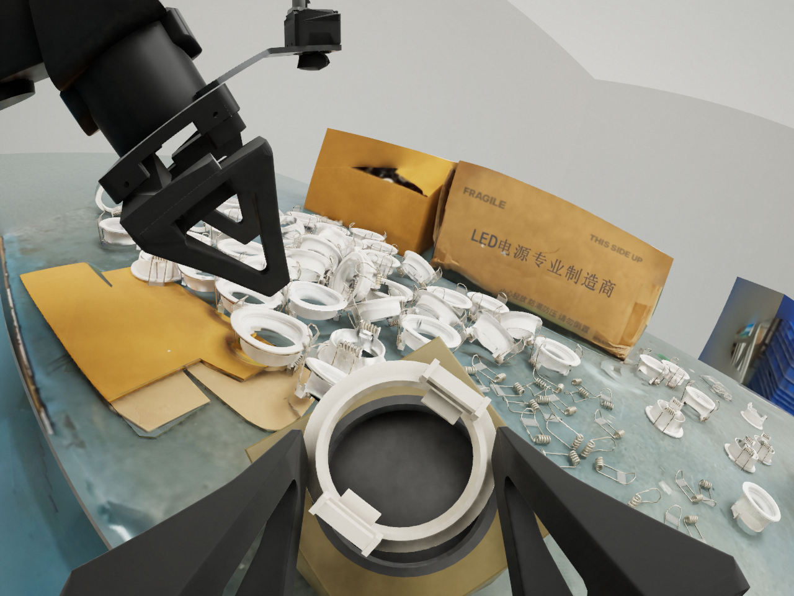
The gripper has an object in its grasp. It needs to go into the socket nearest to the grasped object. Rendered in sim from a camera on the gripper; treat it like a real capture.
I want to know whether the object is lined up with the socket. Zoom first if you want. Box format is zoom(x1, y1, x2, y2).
zoom(190, 216, 570, 596)
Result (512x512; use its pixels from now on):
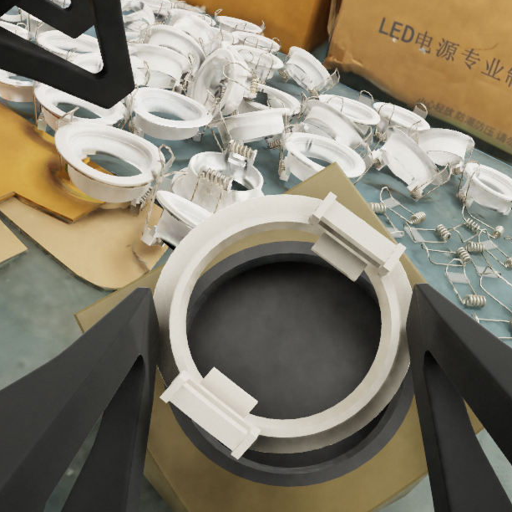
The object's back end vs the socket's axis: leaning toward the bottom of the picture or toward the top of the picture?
Down
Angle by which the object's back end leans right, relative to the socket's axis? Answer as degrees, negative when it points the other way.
1
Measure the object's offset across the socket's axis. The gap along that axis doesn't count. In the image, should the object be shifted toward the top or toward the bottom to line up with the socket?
Toward the bottom
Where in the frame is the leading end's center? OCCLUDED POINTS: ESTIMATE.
(283, 324)
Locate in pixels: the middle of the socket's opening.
(290, 363)
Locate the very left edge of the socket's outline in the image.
(175, 359)
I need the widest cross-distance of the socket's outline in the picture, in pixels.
230
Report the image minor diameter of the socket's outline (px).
220
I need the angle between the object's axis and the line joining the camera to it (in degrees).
1
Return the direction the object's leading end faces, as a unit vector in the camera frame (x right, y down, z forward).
[-0.01, 0.39, 0.92]
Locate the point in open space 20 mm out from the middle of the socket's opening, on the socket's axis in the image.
(291, 360)
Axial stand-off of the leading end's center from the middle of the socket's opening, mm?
Hard to tell when looking along the axis: probably 14 to 29 mm. A look from the side would settle it.
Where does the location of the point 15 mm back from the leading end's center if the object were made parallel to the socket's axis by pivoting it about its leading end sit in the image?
(283, 316)
